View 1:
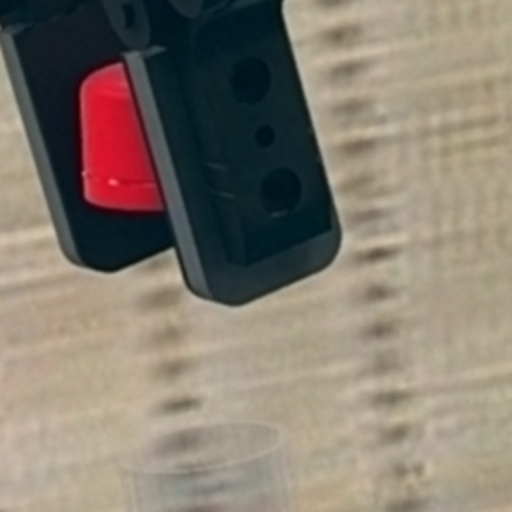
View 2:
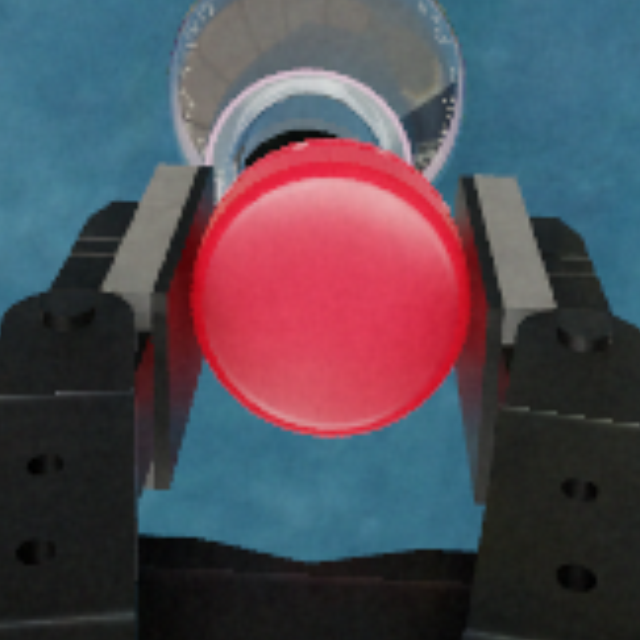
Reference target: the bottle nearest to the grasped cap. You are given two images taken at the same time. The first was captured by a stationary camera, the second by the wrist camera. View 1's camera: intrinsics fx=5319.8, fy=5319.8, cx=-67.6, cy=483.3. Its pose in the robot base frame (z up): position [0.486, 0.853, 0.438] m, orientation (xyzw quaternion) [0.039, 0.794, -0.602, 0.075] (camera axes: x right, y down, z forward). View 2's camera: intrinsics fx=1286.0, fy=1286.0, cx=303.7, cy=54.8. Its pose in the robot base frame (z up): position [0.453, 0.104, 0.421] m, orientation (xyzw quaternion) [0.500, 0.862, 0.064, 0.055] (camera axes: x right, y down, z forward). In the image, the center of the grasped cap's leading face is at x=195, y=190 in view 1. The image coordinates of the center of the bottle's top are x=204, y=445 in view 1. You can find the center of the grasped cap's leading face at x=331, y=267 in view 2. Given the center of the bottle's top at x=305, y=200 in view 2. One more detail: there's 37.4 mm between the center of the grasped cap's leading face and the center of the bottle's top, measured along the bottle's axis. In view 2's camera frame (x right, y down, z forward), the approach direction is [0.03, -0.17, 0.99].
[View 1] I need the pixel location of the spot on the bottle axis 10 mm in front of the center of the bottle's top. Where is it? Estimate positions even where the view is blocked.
x=193, y=378
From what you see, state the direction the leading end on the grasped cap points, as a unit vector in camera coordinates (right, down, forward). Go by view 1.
[0.07, 0.97, 0.22]
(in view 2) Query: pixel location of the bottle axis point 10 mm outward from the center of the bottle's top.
x=303, y=220
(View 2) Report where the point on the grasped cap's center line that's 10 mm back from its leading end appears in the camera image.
x=330, y=288
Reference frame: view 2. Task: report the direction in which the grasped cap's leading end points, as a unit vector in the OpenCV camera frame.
[0.03, -0.06, 1.00]
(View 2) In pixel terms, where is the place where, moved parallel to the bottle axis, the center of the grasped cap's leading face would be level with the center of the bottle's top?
x=334, y=183
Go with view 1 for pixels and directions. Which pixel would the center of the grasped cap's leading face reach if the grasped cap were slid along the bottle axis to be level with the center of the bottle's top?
x=235, y=445
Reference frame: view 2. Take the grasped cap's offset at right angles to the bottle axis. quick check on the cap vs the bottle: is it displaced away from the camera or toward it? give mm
toward the camera, 2.9 mm
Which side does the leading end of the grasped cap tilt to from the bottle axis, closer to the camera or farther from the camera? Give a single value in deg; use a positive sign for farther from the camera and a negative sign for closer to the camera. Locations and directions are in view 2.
6
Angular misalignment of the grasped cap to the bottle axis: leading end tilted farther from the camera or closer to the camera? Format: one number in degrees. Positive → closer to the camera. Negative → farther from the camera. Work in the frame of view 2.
-6
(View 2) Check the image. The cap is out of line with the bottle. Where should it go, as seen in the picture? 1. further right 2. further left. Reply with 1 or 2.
2
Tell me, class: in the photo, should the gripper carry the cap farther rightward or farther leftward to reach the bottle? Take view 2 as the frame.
It should carry it farther leftward.
